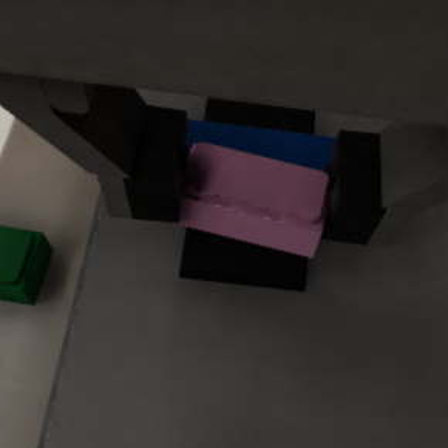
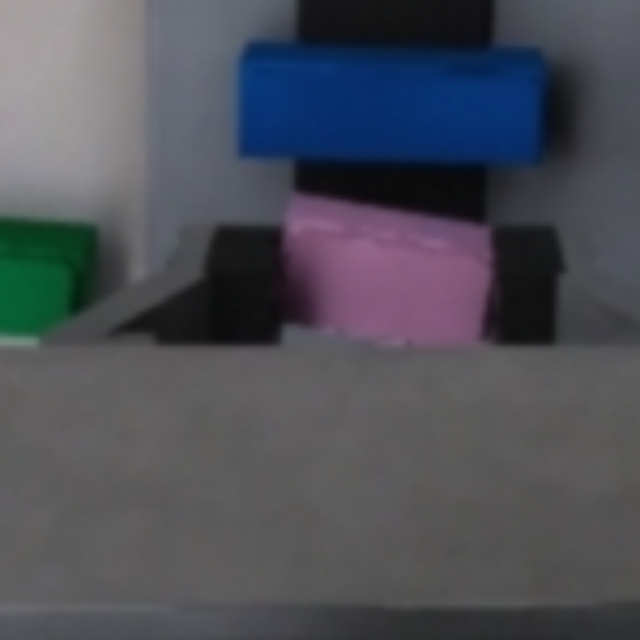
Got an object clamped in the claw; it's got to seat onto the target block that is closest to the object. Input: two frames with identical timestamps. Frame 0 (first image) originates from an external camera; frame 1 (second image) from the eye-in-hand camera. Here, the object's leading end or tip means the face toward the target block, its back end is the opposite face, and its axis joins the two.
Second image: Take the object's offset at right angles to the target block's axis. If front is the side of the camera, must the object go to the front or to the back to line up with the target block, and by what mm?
To the front, 21 mm.
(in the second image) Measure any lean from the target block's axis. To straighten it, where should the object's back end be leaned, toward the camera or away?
It should be leaned away from the camera.
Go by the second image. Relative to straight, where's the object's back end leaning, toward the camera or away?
It's leaning toward the camera.
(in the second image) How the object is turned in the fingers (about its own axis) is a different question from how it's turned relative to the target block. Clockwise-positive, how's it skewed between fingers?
+9.6°
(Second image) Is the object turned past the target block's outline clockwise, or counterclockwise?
clockwise
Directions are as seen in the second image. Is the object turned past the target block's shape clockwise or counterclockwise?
clockwise
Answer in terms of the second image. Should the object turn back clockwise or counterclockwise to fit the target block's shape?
counterclockwise
